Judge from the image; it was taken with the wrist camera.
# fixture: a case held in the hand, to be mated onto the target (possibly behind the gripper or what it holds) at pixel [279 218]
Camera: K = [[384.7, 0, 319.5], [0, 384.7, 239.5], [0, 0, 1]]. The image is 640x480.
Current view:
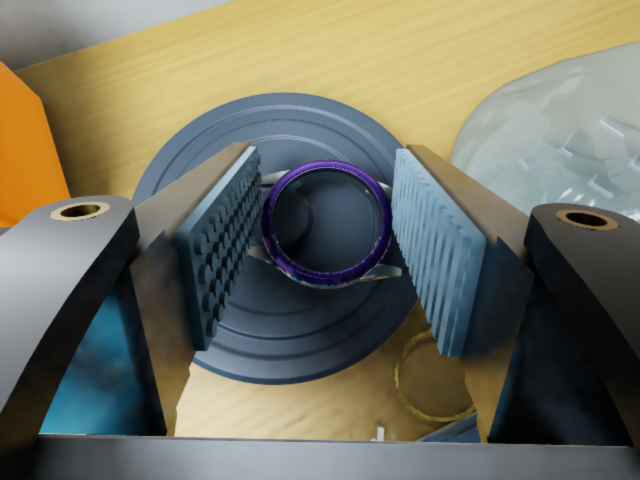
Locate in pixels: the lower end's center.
(326, 227)
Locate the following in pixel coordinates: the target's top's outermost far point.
(263, 91)
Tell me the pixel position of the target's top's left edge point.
(123, 240)
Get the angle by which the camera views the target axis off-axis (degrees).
22 deg
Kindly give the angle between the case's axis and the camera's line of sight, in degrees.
17 deg
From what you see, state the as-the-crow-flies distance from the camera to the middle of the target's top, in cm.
14.1 cm
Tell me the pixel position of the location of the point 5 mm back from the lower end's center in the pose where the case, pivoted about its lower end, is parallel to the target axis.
(326, 222)
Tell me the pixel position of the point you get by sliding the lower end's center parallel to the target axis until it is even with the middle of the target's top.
(326, 243)
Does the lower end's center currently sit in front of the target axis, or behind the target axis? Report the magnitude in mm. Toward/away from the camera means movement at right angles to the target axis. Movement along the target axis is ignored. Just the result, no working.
in front, 12.1 mm
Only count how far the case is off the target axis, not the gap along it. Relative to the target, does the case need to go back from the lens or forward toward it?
Back from the lens, 12.1 mm.
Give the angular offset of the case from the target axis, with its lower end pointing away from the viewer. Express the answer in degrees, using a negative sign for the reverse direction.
3
